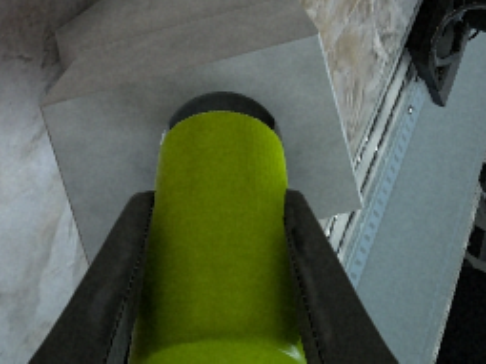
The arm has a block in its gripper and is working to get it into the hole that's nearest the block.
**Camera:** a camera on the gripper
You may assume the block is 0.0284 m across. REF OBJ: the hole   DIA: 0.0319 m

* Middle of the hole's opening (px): (222,151)
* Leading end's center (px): (221,152)
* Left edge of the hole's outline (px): (160,152)
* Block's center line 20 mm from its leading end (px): (220,251)
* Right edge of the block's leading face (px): (283,152)
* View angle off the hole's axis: 34 degrees
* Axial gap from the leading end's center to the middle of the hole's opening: 11.1 mm
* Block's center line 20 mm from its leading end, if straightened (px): (222,221)
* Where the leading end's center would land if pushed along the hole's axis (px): (221,124)
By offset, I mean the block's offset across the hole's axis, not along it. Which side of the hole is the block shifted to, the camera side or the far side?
The camera side, 7.1 mm.
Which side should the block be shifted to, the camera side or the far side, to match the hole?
The far side, 7.1 mm.
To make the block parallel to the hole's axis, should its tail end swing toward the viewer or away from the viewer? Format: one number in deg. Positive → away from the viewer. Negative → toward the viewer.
-20
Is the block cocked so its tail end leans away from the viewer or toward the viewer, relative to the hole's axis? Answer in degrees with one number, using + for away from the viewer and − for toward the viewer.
20
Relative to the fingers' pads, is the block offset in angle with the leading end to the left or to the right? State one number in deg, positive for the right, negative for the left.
0
